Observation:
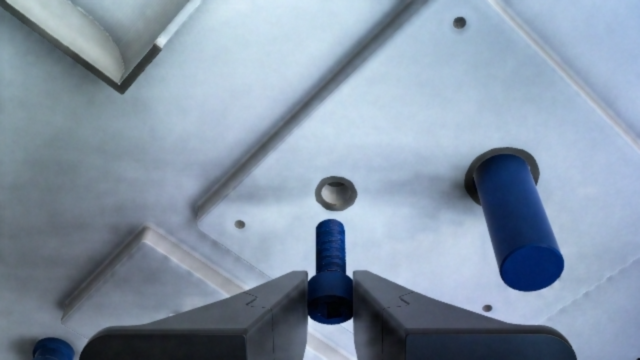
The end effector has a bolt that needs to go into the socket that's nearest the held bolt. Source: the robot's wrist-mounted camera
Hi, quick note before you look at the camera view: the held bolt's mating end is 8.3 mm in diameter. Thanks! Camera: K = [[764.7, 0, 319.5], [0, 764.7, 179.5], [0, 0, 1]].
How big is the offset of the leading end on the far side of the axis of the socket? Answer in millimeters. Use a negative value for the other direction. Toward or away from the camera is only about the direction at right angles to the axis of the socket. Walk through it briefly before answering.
Leading end at [330, 229], socket at [335, 193]
Gap along the axis ≈ 16.6 mm
Pushed straight in, it lands at [330, 195]
Its miss has a component of 1.2 px to the far side
Scale that way ≈ 2.72 px/mm
Offset = 1.2 / 2.72 = 0.4 mm
Answer: 0.4
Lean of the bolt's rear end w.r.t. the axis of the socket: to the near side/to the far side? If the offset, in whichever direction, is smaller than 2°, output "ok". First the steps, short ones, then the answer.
If it were straight, the bolt would be seen about 38° from end-on
It's seen about 47° from end-on
Its rear end leans 47 - 38 = 9° to the far side, so its leading end points to the near side
Answer: far side
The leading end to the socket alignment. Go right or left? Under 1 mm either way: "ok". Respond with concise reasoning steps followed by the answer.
Leading end at [330, 229], socket at [335, 193]
Gap along the axis ≈ 16.6 mm
Pushed straight in, it lands at [330, 195]
Its miss has a component of 5.5 px left
Scale that way ≈ 3.34 px/mm
Offset = 5.5 / 3.34 = 1.6 mm
Answer: right
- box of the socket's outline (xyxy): [321, 181, 350, 205]
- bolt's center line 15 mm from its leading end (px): [330, 269]
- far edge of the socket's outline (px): [335, 205]
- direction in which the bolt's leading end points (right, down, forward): [0.01, -0.68, 0.73]
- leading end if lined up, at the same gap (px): [336, 227]
